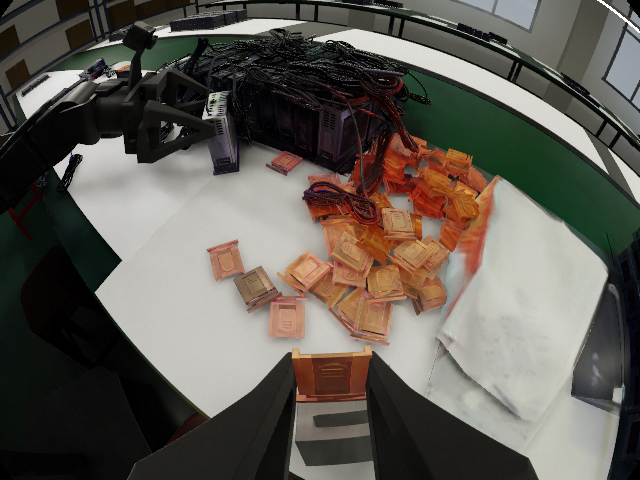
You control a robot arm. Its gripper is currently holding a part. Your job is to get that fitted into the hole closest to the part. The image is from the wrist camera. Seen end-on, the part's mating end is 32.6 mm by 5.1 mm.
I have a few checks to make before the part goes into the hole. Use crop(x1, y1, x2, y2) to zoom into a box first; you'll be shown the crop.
crop(240, 300, 420, 480)
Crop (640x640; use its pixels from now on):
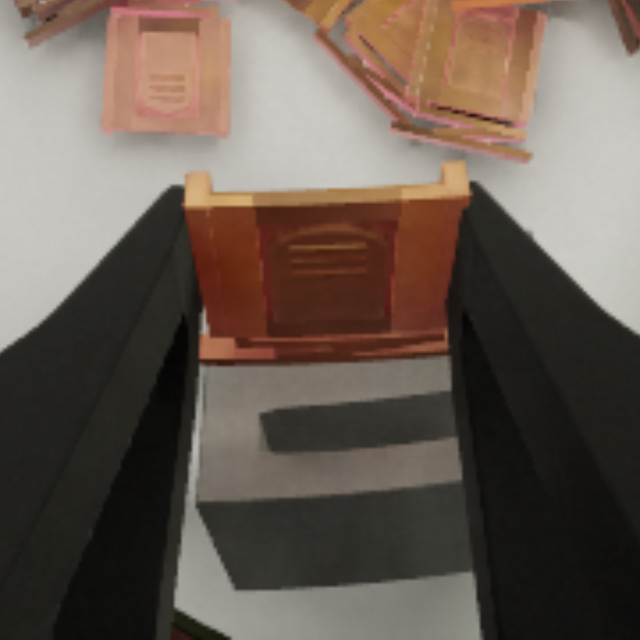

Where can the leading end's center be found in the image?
x=328, y=350

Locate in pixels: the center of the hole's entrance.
x=388, y=421

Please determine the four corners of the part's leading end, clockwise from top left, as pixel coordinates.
x=202, y=339, x=453, y=329, x=457, y=355, x=200, y=366

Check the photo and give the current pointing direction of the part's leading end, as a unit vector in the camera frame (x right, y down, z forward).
[0.04, 0.88, 0.47]

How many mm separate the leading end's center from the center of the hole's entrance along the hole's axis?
16.0 mm

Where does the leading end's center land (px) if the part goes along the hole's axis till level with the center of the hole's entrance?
x=340, y=415

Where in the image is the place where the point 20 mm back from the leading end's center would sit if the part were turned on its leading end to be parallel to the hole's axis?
x=311, y=249

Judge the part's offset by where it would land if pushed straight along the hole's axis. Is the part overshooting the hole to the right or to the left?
left

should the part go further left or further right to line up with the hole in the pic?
further right

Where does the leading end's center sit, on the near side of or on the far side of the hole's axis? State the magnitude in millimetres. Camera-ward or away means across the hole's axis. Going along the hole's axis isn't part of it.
2.4 mm to the far side

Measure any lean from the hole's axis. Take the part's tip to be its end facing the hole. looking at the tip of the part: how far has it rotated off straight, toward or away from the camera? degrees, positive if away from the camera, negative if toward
+10°

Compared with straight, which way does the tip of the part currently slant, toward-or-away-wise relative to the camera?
Away from the camera

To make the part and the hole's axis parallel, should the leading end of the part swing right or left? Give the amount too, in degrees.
5 degrees right

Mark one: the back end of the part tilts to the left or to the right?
right

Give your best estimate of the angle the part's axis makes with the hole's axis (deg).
11

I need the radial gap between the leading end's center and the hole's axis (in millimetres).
6.9
